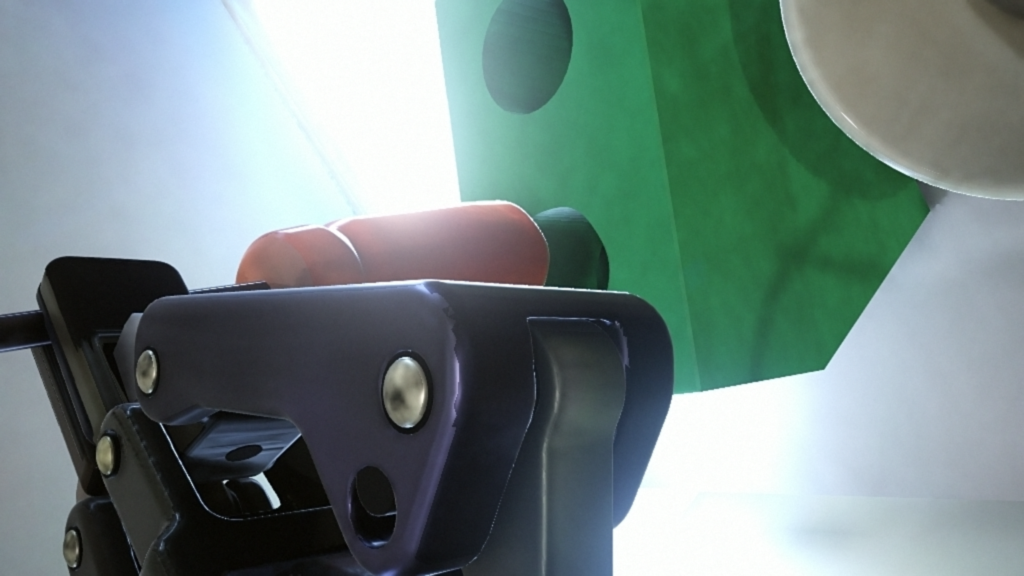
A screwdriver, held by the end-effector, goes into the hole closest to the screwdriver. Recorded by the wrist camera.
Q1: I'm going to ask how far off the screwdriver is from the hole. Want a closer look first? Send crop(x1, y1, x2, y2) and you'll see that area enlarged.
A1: crop(200, 0, 750, 550)
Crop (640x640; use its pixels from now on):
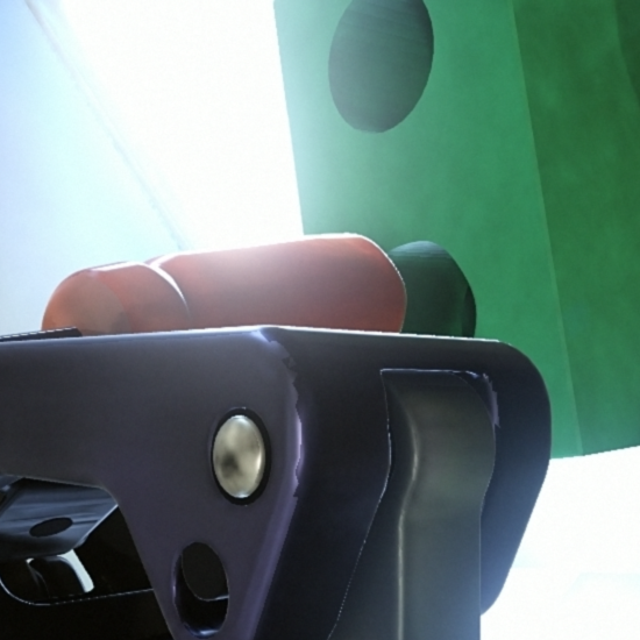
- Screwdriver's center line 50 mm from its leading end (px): [215, 322]
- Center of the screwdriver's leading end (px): [355, 301]

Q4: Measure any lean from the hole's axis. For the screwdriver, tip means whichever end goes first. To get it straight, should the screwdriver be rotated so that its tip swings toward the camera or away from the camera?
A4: Toward the camera

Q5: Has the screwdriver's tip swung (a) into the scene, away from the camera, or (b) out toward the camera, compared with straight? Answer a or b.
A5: a

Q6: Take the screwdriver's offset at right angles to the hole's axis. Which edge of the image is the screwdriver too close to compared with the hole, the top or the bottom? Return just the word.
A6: top

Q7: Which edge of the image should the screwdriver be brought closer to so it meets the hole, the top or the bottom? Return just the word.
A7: bottom

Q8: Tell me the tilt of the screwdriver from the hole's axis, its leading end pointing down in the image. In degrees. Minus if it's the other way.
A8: -5
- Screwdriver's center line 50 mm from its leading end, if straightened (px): [179, 301]

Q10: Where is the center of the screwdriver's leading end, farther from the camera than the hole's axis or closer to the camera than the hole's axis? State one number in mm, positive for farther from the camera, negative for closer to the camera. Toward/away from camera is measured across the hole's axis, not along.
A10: 10

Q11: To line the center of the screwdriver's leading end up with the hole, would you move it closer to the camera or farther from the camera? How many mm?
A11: Closer, 10 mm
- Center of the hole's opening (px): [415, 319]
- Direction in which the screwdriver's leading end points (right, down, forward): [0.55, -0.11, 0.82]
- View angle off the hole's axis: 43°
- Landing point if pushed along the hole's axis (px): [387, 301]
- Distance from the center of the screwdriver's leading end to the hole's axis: 11 mm
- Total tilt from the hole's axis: 13°
